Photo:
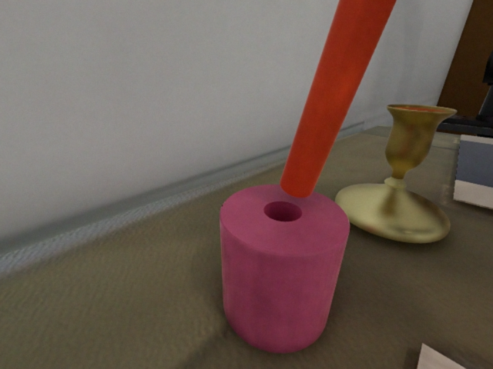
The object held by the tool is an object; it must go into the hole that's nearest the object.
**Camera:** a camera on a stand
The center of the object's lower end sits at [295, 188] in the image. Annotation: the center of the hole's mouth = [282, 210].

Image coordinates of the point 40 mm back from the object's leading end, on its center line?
[338, 74]
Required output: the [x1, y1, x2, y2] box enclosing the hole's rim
[263, 201, 302, 221]
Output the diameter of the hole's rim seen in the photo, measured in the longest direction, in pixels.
39 px
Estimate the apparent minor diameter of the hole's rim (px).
20 px
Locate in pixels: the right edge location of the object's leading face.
[311, 192]
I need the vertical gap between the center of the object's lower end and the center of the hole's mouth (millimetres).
6.9 mm
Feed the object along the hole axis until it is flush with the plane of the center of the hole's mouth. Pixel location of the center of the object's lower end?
[293, 204]
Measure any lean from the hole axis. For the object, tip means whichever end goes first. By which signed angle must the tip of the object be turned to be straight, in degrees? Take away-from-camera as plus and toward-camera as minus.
-9°
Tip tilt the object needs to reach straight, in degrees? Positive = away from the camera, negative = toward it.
-9°
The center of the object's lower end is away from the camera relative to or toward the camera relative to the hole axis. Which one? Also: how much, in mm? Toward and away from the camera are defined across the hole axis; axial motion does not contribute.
away, 5.9 mm
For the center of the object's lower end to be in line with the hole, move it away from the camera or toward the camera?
toward
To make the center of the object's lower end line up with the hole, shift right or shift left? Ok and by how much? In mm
left, 3.7 mm
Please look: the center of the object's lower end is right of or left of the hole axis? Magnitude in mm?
right, 3.7 mm
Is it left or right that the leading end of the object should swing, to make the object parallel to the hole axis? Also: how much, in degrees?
right, 11°
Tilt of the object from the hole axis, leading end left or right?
left
